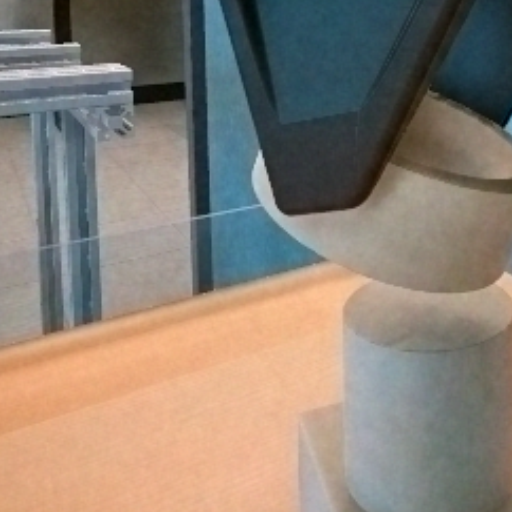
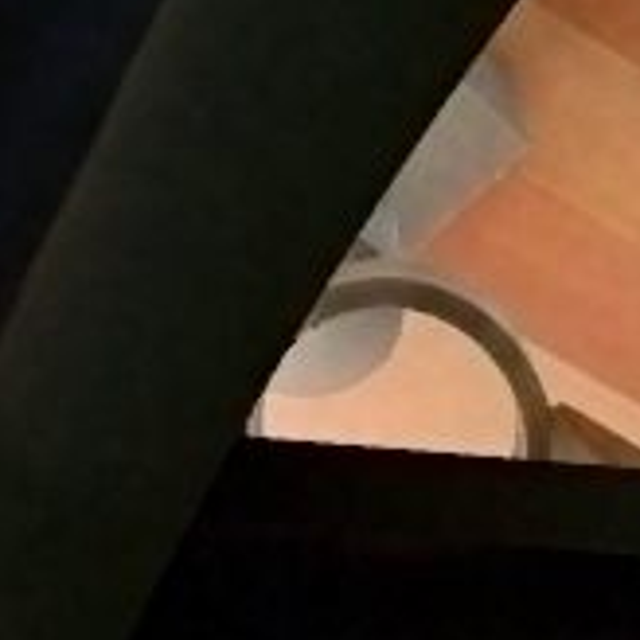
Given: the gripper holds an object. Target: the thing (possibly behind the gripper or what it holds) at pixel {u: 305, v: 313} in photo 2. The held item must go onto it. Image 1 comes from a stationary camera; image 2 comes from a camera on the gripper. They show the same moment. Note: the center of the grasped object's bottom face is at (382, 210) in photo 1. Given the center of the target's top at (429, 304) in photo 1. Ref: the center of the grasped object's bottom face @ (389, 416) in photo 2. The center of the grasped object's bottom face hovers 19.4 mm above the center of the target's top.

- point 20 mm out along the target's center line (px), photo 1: (428, 187)
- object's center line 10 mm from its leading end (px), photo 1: (406, 151)
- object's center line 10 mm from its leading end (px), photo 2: (387, 440)
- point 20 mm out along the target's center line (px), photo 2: (301, 403)
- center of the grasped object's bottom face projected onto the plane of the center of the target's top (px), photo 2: (383, 329)
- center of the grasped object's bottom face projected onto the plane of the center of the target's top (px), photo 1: (384, 334)

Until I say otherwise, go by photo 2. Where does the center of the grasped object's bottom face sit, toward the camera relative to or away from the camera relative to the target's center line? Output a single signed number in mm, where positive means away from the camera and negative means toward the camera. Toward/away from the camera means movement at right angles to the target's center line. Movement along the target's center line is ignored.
3

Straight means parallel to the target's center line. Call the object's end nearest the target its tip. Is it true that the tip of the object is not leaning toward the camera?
Yes

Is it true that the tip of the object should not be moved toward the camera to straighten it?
No

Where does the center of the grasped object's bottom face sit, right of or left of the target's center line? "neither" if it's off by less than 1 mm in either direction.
right

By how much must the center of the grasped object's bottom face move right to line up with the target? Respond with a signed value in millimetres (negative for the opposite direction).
-11

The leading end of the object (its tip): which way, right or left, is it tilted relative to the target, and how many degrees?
Right, 3°

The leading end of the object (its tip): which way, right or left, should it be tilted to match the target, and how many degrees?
Left, 3°

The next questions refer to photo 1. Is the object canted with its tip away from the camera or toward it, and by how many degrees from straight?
Tip away from the camera, 6°

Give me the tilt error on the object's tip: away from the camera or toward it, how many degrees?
Away from the camera, 6°

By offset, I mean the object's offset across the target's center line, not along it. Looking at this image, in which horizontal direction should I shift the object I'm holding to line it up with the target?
To the right.

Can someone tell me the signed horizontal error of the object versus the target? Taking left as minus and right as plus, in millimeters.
-7 mm
